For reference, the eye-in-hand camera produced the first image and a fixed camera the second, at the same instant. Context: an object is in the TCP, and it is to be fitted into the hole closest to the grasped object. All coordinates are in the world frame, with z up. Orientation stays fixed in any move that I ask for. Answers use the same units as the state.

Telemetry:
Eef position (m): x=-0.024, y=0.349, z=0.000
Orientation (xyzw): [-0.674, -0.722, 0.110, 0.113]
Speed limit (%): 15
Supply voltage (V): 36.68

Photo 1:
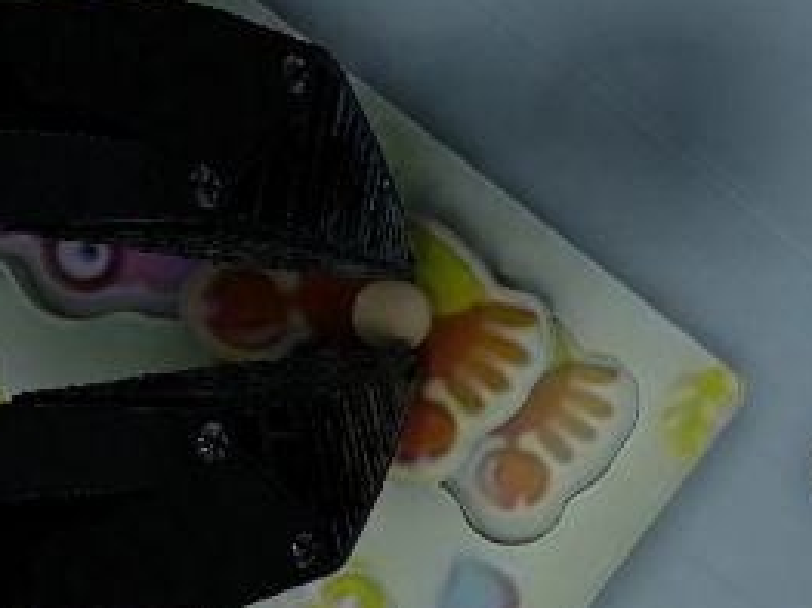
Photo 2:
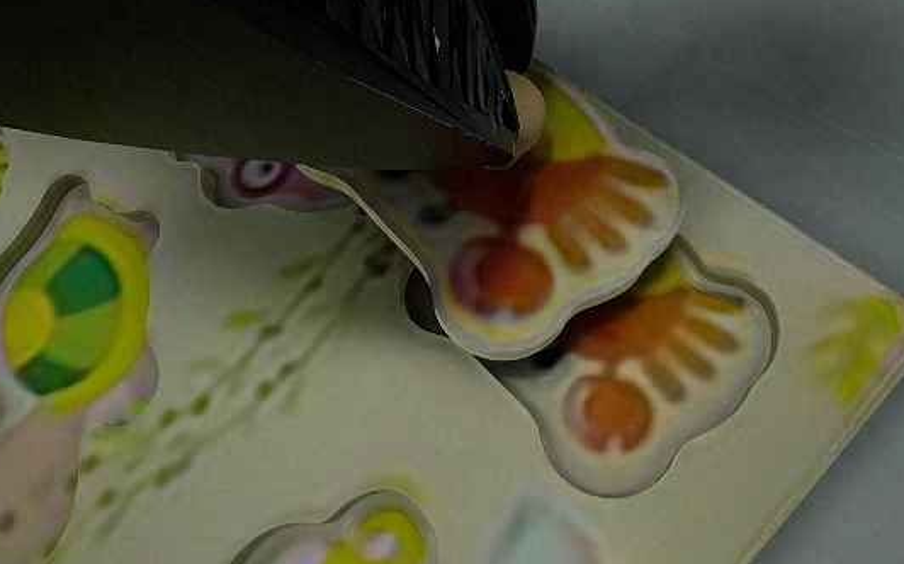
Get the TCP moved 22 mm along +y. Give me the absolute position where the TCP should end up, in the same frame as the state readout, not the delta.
x=-0.024, y=0.371, z=0.000
